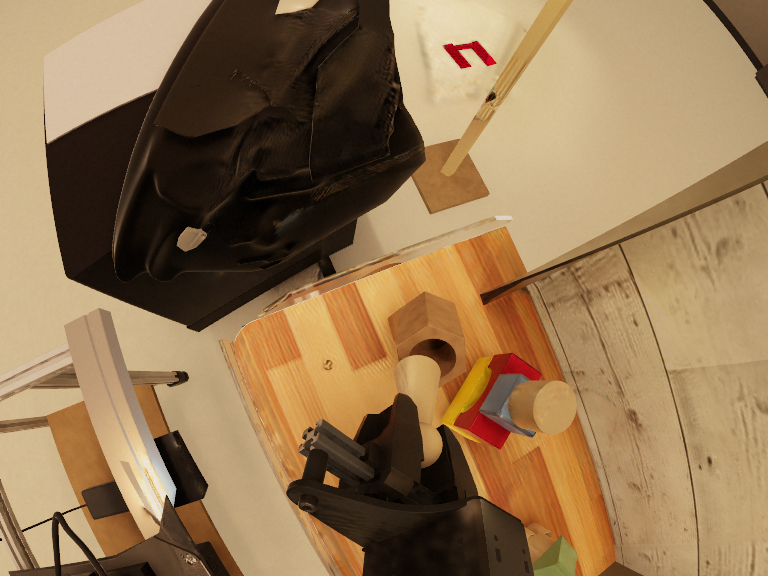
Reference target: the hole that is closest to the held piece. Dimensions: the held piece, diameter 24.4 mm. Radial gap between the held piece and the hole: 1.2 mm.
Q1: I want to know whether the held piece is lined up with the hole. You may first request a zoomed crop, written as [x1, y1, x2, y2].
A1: [350, 310, 510, 470]
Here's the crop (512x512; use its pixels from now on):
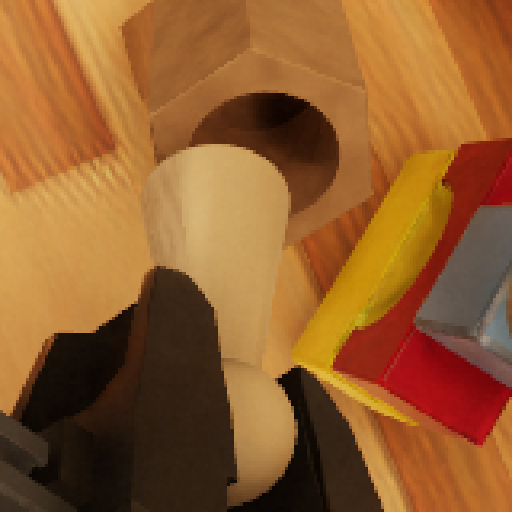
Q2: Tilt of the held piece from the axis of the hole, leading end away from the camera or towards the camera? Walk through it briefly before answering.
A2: Leading end at [214, 202]
20 mm back along its center line: [216, 285]
If it were straight, that would be at [217, 277]
The difference has a component of 8.6 px away from the camera
At about 5.24 px/mm, that's 8.6 / 5.24 = 1.6 mm
Its back end leans asin(1.6 / 20) = 5° that way, so its leading end points towards the camera
Final answer: towards
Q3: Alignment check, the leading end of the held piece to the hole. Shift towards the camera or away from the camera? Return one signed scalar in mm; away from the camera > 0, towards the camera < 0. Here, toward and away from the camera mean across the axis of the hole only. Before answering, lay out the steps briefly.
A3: Leading end at [214, 202], hole at [263, 158]
Gap along the axis ≈ 15.6 mm
Pushed straight in, it lands at [213, 153]
Its miss has a component of 9.7 px towards the camera
Scale that way ≈ 4.85 px/mm
Offset = 9.7 / 4.85 = 2.0 mm
Final answer: 2.0
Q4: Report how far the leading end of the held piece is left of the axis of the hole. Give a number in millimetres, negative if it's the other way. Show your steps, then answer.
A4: Leading end at [214, 202], hole at [263, 158]
Gap along the axis ≈ 15.6 mm
Pushed straight in, it lands at [213, 153]
Its miss has a component of 50.2 px left
Scale that way ≈ 5.74 px/mm
Offset = 50.2 / 5.74 = 8.7 mm
Final answer: 8.7
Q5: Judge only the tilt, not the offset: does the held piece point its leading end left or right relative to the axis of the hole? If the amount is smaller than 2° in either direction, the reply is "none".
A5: none
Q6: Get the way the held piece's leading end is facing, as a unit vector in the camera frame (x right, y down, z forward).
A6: [0.06, -0.43, 0.90]
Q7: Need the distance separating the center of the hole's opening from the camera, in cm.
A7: 21.2 cm
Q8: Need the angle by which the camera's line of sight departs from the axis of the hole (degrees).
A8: 32
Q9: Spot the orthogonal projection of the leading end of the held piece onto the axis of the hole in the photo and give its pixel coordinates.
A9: [268, 208]
